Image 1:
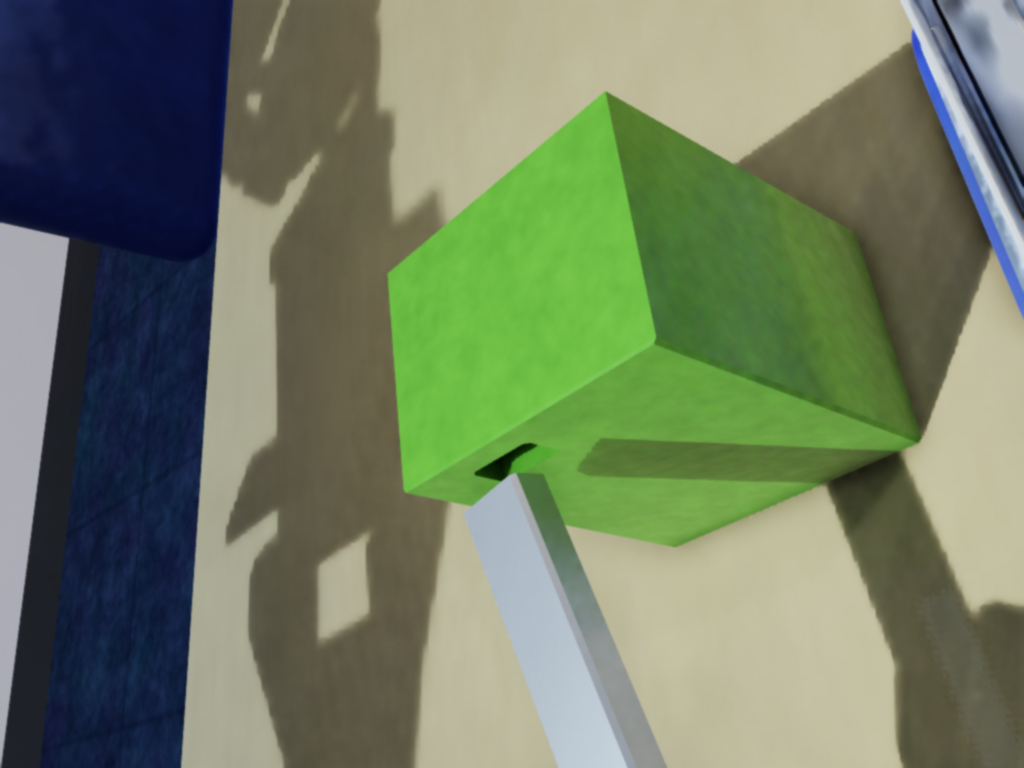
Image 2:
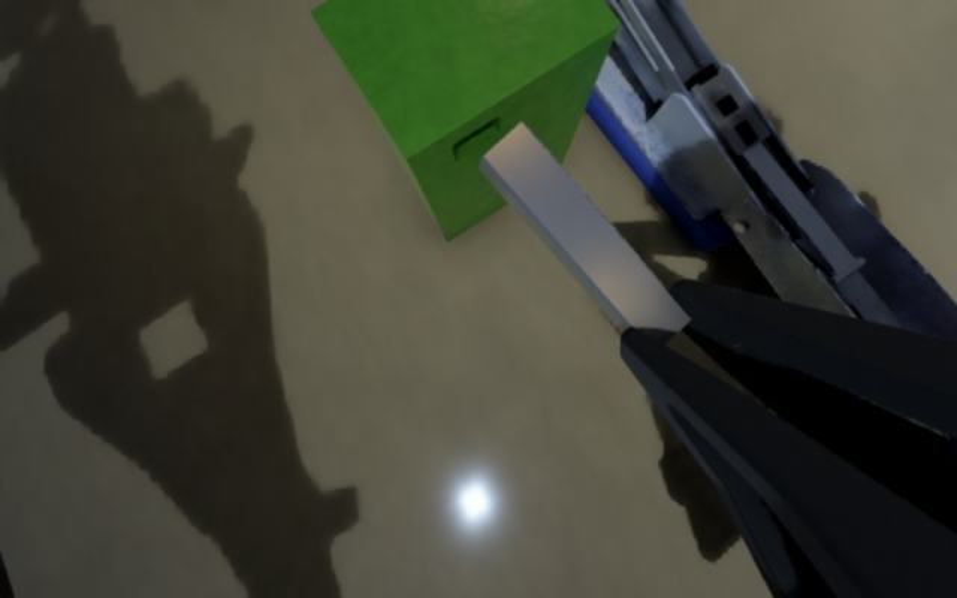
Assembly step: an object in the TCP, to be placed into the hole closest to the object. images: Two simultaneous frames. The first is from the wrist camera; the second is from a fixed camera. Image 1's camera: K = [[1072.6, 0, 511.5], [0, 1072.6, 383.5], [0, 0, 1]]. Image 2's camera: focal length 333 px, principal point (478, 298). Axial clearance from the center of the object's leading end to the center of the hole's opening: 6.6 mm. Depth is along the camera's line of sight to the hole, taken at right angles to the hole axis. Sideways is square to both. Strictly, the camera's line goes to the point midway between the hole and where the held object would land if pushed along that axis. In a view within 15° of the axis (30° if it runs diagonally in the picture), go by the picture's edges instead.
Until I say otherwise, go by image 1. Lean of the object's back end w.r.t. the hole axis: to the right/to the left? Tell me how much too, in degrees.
14 degrees right
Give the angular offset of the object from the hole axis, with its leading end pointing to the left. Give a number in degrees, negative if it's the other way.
14
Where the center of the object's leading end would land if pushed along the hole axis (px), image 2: (483, 120)
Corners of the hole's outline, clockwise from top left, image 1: (470, 474), (526, 441), (561, 451), (505, 482)
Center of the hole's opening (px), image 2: (477, 139)
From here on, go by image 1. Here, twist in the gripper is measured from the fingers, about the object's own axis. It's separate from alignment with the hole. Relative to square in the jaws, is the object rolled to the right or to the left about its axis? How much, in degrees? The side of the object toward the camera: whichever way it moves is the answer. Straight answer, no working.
1 degree left
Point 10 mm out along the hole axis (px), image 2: (501, 175)
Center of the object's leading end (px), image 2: (500, 145)
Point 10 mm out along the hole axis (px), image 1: (524, 528)
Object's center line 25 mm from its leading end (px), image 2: (579, 236)
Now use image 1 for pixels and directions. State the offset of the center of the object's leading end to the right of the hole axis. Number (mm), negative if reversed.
-3
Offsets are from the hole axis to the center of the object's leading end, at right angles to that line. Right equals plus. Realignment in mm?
3 mm
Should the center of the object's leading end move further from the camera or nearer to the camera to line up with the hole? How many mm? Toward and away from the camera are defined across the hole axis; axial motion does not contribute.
5 mm further
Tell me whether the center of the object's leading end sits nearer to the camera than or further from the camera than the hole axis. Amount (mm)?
5 mm nearer
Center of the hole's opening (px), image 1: (515, 462)
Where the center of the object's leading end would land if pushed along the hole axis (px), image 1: (496, 451)
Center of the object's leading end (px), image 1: (501, 495)
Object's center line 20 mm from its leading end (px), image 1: (555, 630)
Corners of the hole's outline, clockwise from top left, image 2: (451, 145), (500, 114), (500, 133), (455, 161)
